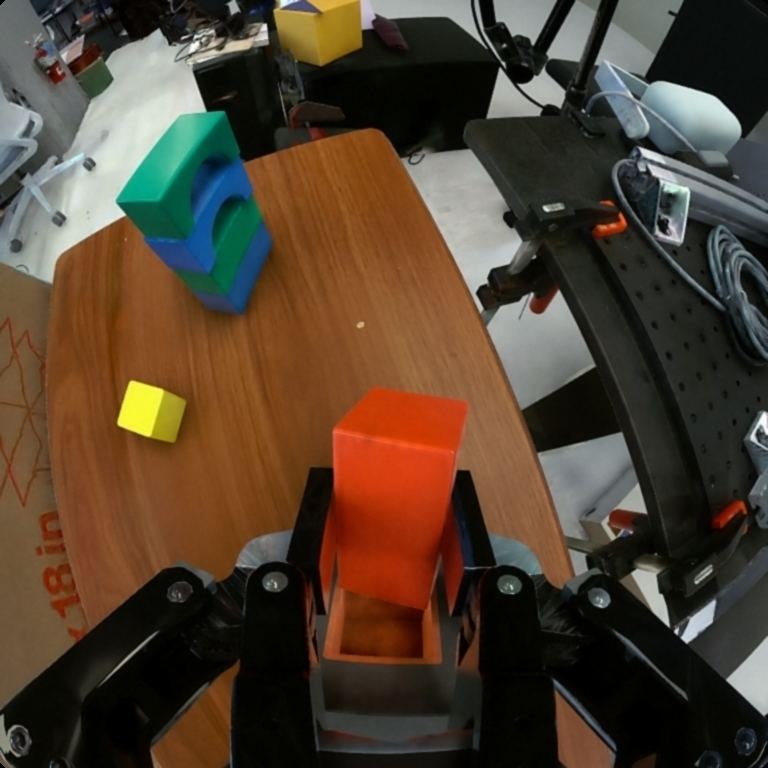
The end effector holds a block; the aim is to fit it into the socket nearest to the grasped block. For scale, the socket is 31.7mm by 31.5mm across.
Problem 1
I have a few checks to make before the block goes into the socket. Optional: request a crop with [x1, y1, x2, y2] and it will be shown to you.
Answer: [190, 300, 580, 690]
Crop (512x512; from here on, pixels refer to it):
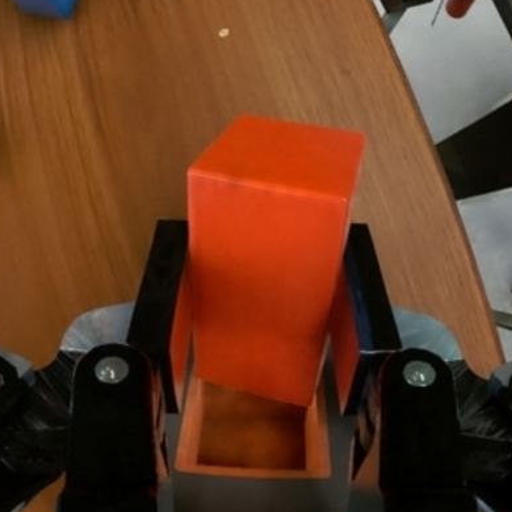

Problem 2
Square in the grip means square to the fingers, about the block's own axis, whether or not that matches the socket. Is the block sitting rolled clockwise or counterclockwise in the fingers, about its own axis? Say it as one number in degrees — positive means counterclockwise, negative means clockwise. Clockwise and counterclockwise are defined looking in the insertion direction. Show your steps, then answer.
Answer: Across its leading end, its midline runs from (215,339) to (323,365)
Square in the fingers, that would run from (211,351) to (323,353)
So it's rolled about 18° clockwise
So: -18

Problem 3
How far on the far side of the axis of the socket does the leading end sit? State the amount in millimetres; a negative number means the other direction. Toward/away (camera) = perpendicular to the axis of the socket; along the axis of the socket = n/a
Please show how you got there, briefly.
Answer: Leading end at (268,353), socket at (255,417)
Gap along the axis ≈ 10.4 mm
Pushed straight in, it lands at (265,377)
Its miss has a component of 40.3 px away from the camera
Scale that way ≈ 2.88 px/mm
Offset = 40.3 / 2.88 = 14.0 mm
So: +14.0

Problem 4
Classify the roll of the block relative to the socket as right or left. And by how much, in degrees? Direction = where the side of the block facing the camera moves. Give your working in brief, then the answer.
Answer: Across its leading end, its midline runs from (215,339) to (323,365)
Matched to the socket, that would run from (212,349) to (324,354)
So it's rolled about 15° left
So: left, 15°

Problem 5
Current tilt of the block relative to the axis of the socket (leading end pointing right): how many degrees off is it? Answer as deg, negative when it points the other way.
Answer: 0

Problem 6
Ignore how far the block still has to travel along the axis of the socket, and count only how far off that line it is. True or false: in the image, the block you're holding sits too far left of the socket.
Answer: False

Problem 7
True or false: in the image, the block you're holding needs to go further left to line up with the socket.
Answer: True

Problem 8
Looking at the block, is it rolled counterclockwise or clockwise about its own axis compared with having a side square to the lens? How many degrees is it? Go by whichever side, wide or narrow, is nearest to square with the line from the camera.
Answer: clockwise, 12°

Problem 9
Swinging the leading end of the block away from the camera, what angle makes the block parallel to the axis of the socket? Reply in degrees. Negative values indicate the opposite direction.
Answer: -1
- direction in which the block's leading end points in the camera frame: [-0.04, 0.93, 0.36]
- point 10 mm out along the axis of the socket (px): (257,395)
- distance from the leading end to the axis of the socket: 14.1 mm
